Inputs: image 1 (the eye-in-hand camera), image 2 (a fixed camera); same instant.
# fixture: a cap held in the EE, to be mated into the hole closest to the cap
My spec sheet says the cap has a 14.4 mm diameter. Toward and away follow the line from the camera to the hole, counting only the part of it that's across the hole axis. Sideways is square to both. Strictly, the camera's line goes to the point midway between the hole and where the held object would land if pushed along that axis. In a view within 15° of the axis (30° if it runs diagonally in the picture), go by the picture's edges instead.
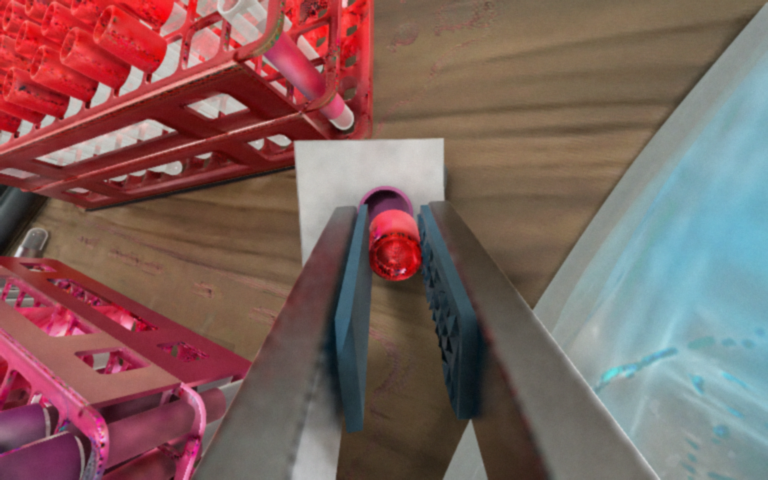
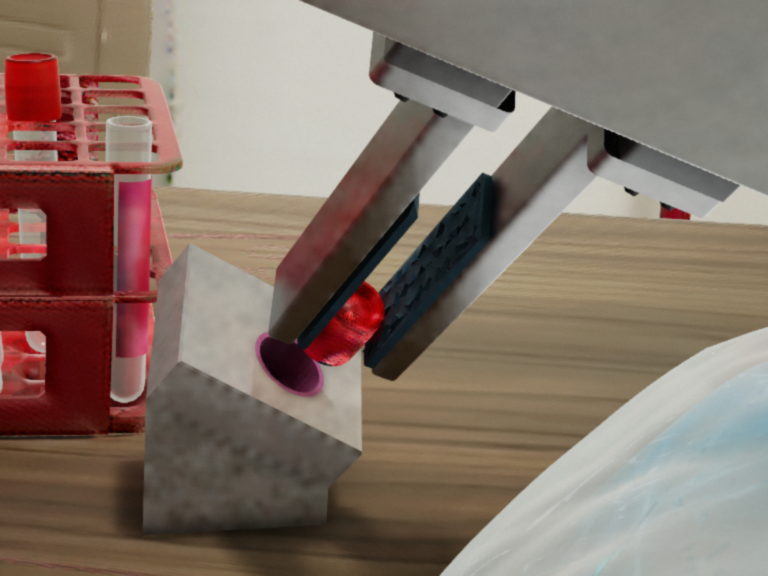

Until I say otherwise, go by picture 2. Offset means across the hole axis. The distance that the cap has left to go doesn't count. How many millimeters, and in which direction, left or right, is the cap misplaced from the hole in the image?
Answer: 2.1 mm, right
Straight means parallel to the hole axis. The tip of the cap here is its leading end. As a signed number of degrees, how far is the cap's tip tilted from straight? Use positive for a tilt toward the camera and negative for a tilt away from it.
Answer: -18°
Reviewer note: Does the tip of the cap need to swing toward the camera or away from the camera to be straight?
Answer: The tip needs to swing 18° toward the camera.
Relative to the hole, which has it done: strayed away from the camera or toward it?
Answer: toward
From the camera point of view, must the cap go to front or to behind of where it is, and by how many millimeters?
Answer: To behind, 3.5 mm
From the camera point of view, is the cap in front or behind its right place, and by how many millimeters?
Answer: In front, 3.5 mm
